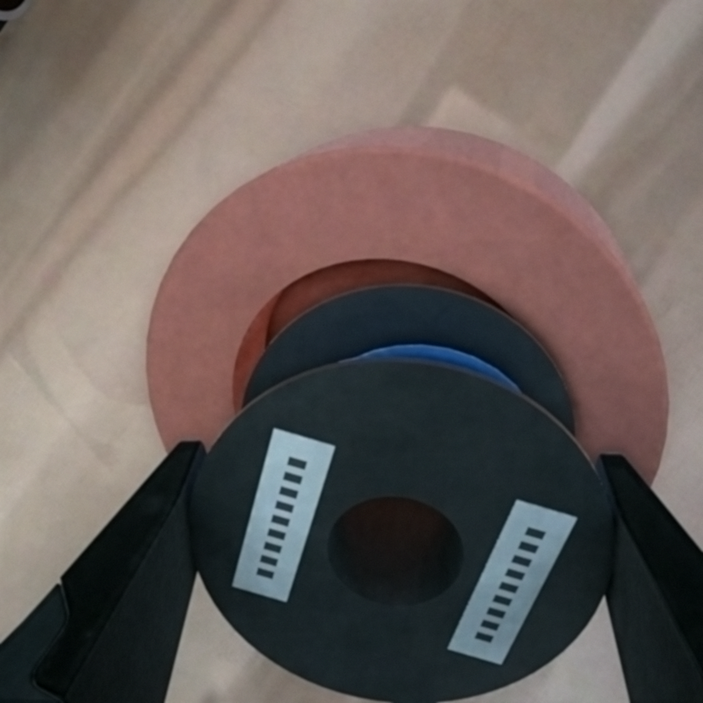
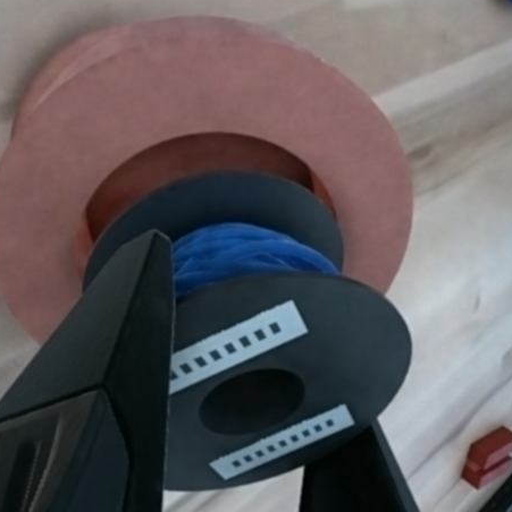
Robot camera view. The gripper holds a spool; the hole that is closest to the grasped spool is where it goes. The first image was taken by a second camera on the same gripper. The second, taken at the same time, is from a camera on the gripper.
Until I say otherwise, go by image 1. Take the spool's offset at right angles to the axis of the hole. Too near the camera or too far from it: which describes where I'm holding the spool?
Too far from it.
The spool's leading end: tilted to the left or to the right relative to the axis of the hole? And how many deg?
7° left
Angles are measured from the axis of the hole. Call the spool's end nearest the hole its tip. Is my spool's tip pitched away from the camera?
Yes.
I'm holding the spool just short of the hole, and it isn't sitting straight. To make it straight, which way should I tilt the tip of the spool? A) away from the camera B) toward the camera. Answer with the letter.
B
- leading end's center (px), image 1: (403, 440)
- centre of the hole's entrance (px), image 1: (385, 416)
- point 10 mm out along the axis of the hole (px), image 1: (376, 439)
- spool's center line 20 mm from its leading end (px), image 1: (399, 495)
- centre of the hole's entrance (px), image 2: (211, 256)
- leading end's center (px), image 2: (218, 282)
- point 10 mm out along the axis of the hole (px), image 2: (215, 278)
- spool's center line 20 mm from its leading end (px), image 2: (235, 341)
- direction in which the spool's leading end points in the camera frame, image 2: [-0.21, -0.55, 0.81]
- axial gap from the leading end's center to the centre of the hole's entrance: 5 mm
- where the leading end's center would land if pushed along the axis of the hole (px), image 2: (216, 271)
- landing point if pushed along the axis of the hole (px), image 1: (407, 428)
